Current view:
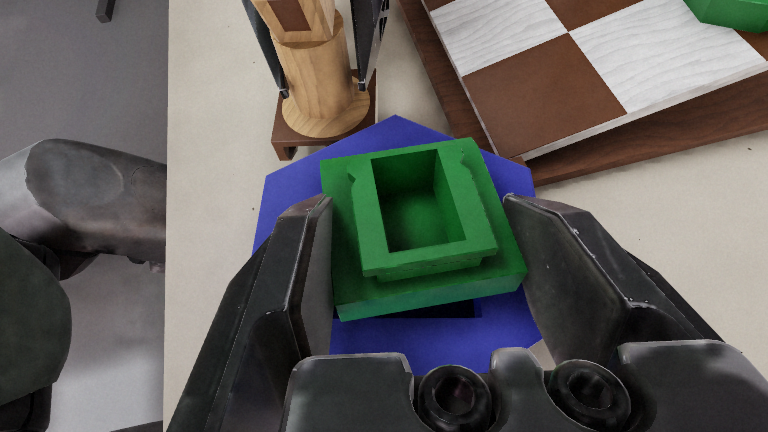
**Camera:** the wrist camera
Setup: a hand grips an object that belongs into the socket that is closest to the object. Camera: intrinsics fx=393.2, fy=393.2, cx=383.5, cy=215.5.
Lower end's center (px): [411, 230]
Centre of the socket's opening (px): [395, 240]
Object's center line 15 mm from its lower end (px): [412, 200]
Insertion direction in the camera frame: [0.06, 0.47, 0.88]
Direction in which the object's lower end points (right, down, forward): [0.04, 0.54, 0.84]
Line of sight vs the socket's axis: 25°
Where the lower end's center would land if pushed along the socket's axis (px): [411, 240]
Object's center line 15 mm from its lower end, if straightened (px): [411, 204]

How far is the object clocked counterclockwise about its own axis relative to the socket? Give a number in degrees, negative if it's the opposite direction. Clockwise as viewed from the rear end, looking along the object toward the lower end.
+10

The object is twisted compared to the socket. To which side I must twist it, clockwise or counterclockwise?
Clockwise

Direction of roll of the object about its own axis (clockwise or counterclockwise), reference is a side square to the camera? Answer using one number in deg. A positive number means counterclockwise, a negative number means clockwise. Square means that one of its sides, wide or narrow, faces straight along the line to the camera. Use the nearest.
+14

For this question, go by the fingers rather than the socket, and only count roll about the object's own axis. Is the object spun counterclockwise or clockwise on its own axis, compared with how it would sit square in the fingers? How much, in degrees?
Counterclockwise, 8°

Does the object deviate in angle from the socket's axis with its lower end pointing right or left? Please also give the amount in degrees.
Left, 1°

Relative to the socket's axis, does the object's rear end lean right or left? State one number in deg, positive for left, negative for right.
-1

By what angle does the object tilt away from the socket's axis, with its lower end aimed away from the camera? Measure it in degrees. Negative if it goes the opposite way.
-4
